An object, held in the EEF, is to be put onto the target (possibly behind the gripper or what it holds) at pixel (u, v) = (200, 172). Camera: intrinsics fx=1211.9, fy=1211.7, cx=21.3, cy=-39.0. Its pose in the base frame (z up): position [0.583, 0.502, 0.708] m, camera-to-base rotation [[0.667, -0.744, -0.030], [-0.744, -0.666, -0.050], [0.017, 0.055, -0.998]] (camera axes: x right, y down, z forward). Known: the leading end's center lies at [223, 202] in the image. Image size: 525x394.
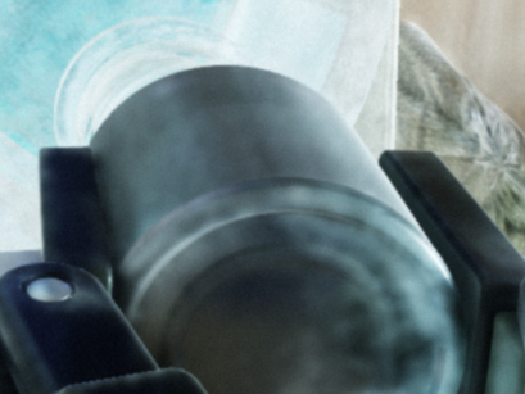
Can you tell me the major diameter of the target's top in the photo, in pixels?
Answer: 217

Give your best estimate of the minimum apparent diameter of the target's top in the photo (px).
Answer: 211

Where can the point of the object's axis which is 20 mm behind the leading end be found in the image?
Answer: [249, 265]

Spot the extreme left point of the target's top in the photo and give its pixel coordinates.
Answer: [90, 172]

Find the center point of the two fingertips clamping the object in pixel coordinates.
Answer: [226, 206]

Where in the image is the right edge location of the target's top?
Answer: [308, 171]

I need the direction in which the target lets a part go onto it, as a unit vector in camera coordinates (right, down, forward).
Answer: [-0.02, -0.06, 1.00]

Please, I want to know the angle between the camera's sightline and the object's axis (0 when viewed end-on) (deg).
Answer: 25.0

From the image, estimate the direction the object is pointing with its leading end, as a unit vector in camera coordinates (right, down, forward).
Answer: [0.00, -0.21, 0.98]

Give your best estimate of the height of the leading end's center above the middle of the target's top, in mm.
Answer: 20.0

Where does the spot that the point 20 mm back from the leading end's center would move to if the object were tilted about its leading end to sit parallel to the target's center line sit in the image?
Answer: [252, 242]

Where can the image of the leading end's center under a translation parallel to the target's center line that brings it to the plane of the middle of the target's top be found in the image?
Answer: [200, 170]

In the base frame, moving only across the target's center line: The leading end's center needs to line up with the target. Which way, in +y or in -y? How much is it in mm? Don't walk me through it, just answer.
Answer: 0.1 mm -y

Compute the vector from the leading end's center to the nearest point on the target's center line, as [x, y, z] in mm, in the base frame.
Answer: [-0.2, -0.1, 0.0]

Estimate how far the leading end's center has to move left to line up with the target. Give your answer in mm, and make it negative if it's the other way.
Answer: 0.1

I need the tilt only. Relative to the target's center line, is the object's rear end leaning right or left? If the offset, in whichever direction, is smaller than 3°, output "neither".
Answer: neither

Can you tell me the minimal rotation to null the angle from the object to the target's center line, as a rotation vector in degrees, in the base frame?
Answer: [-5, 7, 0]

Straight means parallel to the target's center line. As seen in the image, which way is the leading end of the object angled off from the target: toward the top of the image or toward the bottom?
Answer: top

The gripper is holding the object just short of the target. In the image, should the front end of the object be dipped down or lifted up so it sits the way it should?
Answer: down
